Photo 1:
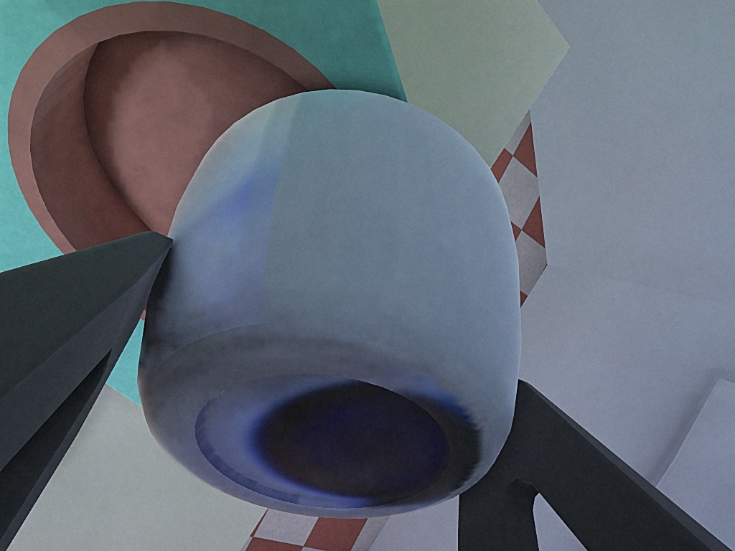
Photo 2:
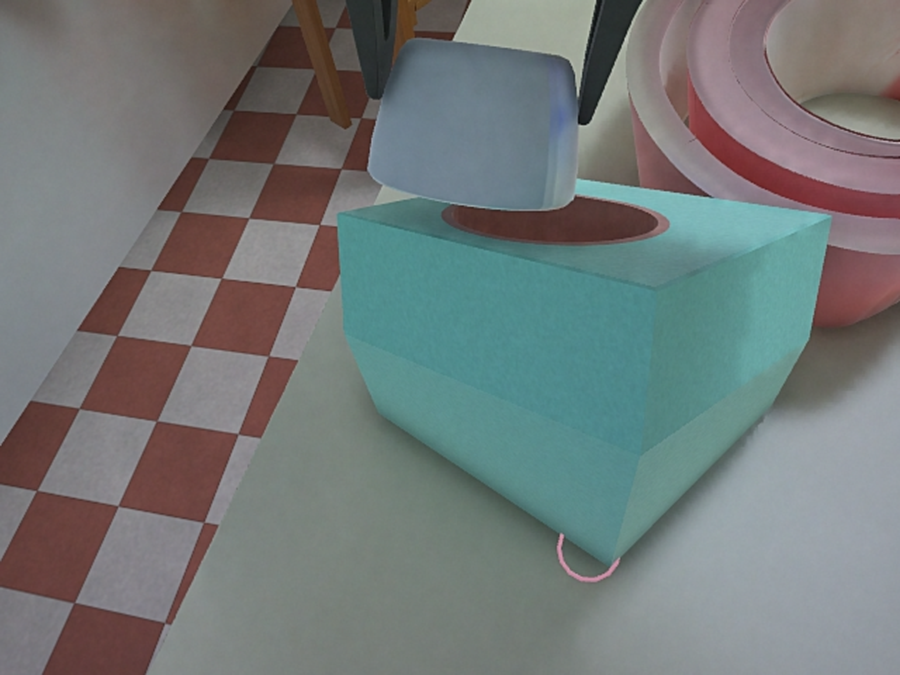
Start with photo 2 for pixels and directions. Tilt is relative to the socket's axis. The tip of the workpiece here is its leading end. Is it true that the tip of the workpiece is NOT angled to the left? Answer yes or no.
no
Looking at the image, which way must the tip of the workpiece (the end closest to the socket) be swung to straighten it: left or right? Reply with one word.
right
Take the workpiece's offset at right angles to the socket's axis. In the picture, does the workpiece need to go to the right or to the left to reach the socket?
It needs to go to the right.
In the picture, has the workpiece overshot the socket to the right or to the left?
It has overshot to the left.
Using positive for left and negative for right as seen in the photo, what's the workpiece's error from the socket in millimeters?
+25.4 mm
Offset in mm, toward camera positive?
9.6 mm
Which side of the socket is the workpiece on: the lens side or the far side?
the lens side
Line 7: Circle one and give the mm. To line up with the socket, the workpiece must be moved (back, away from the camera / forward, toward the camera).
Back, away from the camera, 9.6 mm
